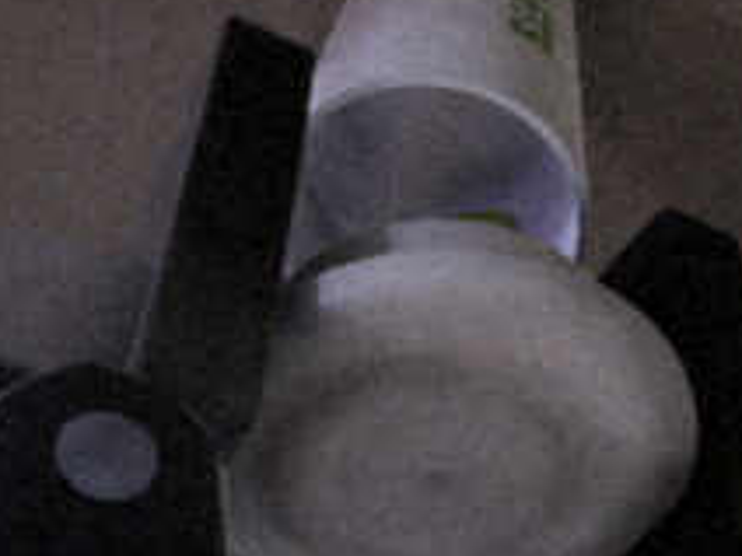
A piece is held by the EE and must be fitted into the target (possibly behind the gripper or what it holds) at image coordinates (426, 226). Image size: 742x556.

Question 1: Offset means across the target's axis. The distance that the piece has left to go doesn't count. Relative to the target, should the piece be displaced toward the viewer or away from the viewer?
Away from the viewer
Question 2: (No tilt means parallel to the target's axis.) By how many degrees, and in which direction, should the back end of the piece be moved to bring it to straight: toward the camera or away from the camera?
6.6°, toward the camera
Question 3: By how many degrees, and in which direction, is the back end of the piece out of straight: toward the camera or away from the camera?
6.6°, away from the camera
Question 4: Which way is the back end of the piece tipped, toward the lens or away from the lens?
Away from the lens
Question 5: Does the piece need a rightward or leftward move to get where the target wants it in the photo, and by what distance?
Leftward, 2.7 mm
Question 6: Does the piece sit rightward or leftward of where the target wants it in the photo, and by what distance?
Rightward, 2.7 mm
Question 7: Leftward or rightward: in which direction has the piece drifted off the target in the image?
Rightward
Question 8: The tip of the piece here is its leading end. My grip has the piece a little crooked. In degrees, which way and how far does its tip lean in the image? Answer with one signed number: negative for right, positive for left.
6.7°
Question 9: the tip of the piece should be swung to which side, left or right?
right
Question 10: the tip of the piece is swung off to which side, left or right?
left
